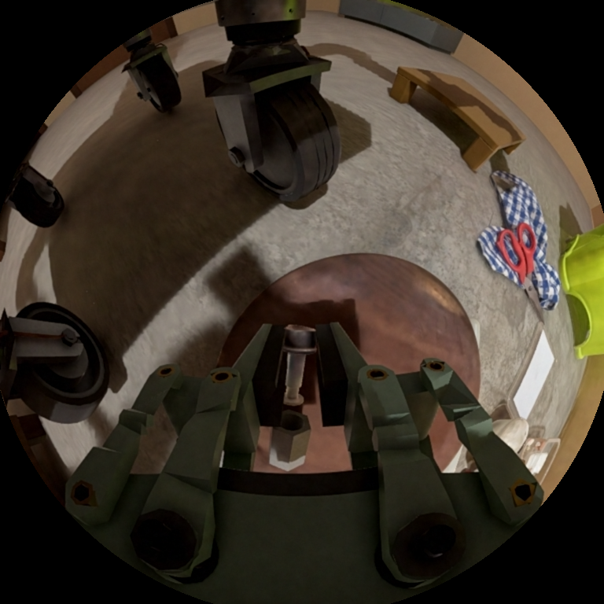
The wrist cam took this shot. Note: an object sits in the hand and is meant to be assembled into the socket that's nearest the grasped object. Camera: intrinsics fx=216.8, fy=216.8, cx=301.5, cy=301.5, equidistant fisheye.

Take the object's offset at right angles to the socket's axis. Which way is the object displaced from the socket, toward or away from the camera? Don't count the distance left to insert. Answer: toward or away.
away
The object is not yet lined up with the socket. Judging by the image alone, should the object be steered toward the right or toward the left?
Toward the right
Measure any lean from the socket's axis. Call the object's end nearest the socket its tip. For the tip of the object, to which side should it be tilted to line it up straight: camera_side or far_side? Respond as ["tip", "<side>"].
["tip", "far_side"]
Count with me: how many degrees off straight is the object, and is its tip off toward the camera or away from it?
6 degrees, toward the camera.
